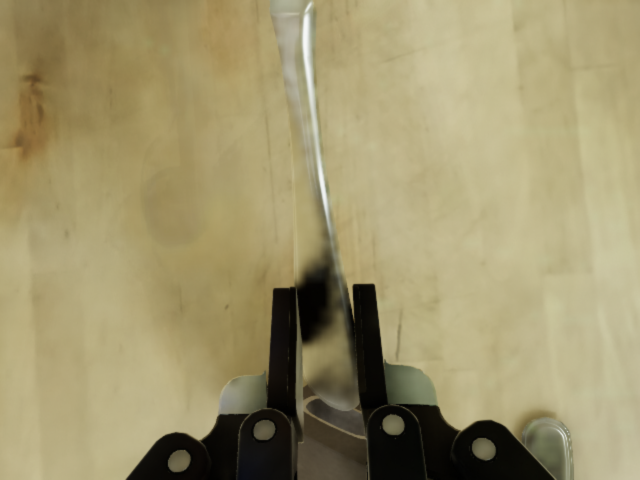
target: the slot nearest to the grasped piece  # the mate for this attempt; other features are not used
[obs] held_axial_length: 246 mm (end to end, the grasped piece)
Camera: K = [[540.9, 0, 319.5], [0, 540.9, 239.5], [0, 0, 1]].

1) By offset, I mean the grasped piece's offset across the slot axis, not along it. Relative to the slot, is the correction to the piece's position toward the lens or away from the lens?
Toward the lens

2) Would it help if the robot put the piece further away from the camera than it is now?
No

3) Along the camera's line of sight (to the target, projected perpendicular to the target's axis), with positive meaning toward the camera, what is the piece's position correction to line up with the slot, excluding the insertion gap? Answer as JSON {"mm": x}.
{"mm": 1.8}

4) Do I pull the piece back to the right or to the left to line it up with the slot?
right

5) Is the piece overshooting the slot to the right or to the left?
left

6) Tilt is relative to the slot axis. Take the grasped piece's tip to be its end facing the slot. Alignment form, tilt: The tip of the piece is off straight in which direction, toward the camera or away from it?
The tip is off straight by 14° away from the camera.
